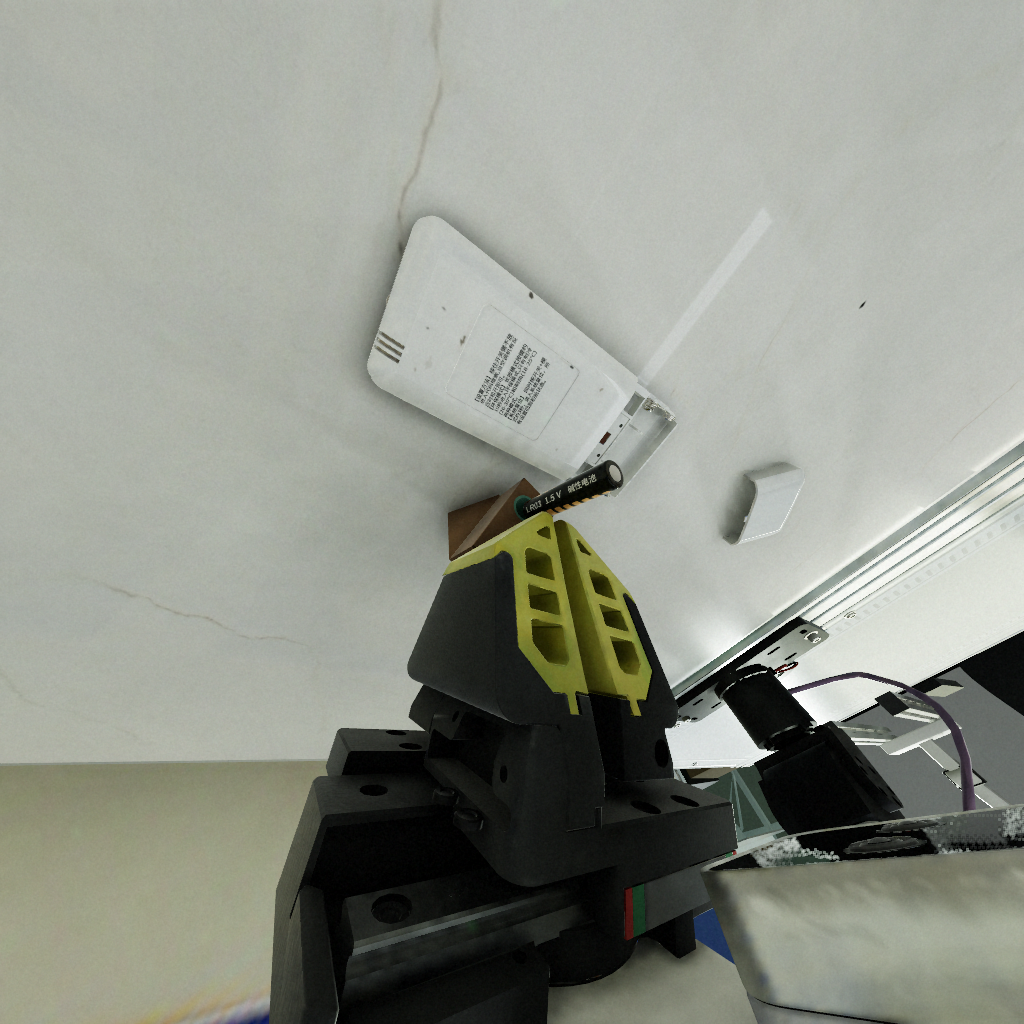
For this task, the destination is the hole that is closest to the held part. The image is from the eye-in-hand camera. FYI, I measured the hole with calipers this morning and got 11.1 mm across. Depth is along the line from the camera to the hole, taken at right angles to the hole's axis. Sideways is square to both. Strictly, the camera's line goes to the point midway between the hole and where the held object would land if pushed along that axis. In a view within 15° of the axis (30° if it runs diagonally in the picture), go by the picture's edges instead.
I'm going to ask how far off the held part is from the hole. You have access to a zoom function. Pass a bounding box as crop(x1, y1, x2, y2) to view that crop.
crop(480, 440, 600, 560)
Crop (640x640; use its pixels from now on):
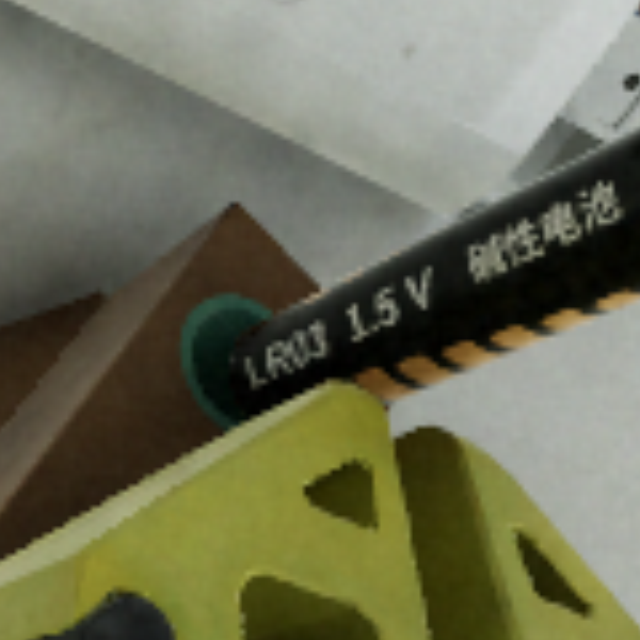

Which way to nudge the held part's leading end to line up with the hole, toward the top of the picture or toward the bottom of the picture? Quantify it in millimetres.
2 mm up

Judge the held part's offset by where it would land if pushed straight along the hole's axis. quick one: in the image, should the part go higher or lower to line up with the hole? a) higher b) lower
a

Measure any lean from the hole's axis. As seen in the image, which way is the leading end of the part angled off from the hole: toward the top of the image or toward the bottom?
top

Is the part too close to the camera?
Yes.

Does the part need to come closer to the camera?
No.
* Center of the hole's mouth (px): [245, 367]
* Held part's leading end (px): [265, 388]
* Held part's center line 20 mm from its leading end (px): [437, 309]
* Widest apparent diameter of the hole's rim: 129 px
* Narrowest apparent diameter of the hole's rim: 95 px
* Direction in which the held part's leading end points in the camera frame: [-0.58, 0.29, 0.76]
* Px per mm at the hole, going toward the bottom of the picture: 11.7
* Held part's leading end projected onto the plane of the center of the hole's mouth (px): [241, 403]
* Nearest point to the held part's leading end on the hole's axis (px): [270, 352]
